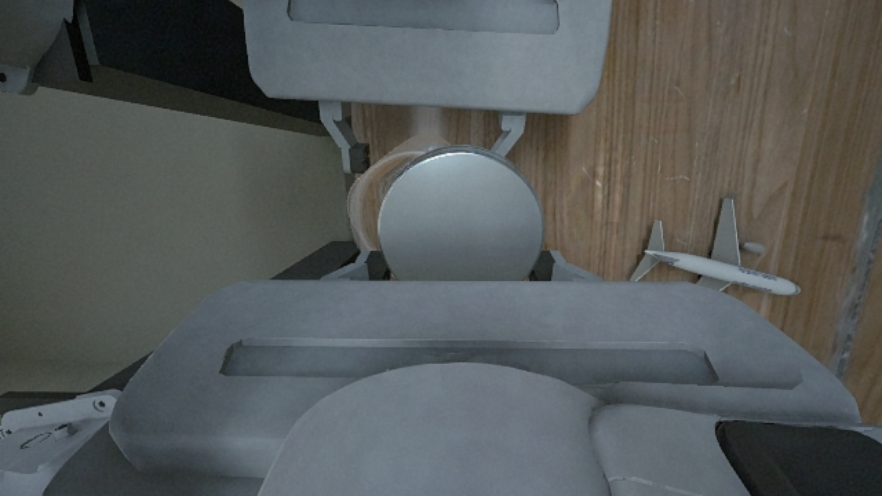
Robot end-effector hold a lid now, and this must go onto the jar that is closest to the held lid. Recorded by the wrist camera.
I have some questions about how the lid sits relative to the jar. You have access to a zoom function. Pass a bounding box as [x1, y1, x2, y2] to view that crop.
[280, 0, 710, 430]
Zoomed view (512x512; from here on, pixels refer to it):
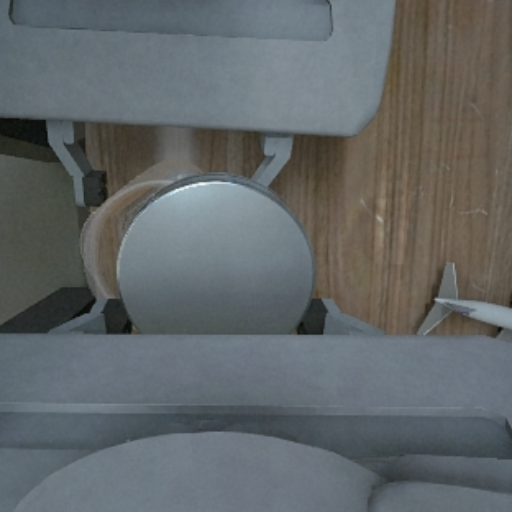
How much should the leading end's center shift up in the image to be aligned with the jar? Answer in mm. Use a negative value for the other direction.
+0.2
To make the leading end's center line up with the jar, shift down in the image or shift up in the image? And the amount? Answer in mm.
Up, 0.2 mm
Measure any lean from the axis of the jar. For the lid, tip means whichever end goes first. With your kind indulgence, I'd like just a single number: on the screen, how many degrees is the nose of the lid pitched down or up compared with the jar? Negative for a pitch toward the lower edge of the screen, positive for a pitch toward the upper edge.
+9°
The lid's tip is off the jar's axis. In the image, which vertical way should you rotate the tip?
Down
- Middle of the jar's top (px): (159, 262)
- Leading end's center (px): (214, 269)
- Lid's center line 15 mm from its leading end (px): (214, 282)
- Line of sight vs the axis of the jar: 12°
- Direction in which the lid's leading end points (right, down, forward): [0.05, -0.40, 0.92]
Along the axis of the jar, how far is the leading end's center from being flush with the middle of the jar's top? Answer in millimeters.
Can't tell exactly when looking along the axis: about 2 to 23 mm. A side view would settle it.
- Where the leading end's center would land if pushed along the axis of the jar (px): (214, 263)
